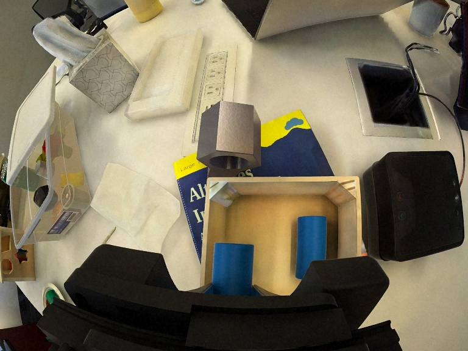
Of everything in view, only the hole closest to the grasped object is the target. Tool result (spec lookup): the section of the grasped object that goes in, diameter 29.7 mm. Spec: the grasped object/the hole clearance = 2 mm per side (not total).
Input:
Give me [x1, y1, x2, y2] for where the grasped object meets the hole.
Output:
[130, 100, 330, 300]
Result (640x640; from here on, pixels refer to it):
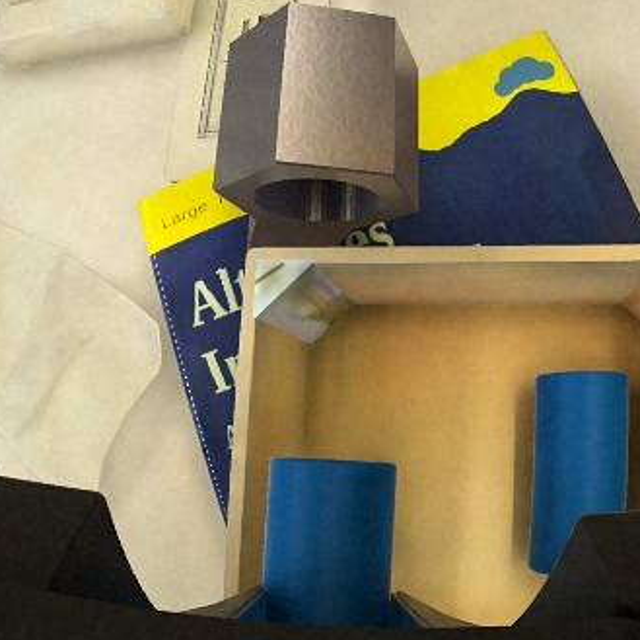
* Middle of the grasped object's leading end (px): (333, 460)
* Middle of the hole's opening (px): (317, 201)
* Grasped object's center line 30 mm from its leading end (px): (326, 586)
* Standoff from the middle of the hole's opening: 63.8 mm
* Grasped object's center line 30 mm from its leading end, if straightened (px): (327, 585)
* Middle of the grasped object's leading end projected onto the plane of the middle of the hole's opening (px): (345, 196)
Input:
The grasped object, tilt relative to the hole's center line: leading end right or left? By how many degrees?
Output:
Right, 1°
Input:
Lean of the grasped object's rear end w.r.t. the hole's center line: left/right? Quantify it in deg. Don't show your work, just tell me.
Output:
Left, 1°
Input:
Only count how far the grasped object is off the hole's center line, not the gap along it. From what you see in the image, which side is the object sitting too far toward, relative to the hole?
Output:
The right
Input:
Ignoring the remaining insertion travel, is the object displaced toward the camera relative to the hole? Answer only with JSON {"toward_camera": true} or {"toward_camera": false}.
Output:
{"toward_camera": true}
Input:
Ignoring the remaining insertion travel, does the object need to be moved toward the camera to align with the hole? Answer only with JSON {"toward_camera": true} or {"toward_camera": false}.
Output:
{"toward_camera": false}
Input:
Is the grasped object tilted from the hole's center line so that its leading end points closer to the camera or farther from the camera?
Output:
Farther
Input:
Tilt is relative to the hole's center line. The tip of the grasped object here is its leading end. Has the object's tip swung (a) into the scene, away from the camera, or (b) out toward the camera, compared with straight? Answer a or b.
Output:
a
